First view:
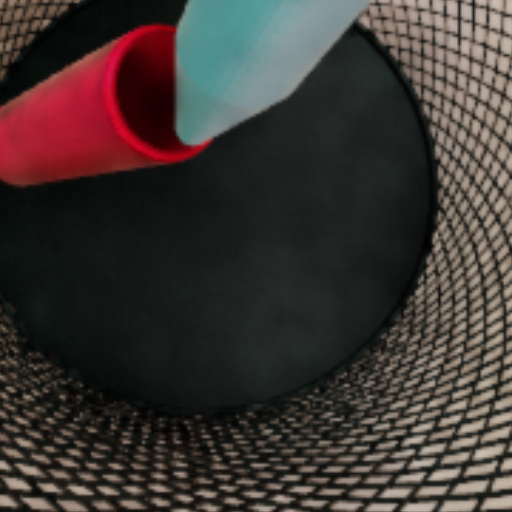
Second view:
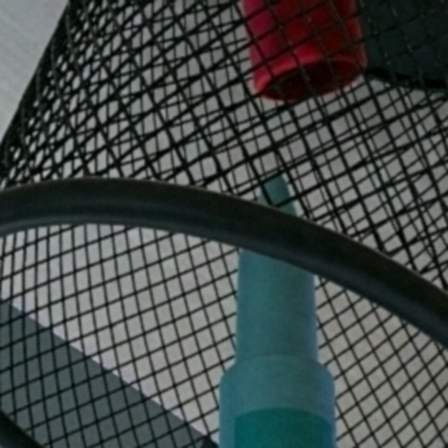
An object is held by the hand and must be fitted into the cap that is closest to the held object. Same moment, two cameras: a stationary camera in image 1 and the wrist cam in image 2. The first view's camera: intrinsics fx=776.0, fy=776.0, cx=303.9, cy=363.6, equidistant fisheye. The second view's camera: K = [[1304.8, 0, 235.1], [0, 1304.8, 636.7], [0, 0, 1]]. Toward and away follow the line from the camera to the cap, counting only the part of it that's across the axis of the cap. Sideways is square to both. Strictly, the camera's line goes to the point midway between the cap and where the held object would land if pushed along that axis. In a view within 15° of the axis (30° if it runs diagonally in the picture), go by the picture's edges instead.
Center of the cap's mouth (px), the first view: (168, 91)
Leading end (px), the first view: (190, 133)
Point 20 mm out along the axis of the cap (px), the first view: (286, 56)
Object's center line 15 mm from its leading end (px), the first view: (240, 49)
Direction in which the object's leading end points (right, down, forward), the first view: [-0.39, 0.20, 0.90]
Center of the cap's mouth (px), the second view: (310, 81)
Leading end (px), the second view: (274, 179)
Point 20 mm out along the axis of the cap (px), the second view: (334, 219)
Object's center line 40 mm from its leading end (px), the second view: (277, 413)
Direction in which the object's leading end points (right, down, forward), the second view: [0.00, -0.93, 0.36]
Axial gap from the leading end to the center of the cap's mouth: 11.6 mm
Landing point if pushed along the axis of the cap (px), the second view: (261, 101)
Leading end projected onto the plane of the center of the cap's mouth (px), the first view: (130, 148)

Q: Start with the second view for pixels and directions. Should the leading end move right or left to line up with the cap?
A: Right

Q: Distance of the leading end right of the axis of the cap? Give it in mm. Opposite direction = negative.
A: -7.6

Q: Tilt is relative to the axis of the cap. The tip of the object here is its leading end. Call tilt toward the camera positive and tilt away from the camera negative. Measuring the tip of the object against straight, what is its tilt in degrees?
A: -25°

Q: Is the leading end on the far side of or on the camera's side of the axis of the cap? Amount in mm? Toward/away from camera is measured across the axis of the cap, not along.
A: Far side, 3.9 mm

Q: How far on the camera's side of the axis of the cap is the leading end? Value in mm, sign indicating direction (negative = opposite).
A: -3.9

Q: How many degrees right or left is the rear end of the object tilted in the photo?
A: 7° left.

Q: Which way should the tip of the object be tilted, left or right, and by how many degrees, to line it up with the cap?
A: Left, 7 degrees
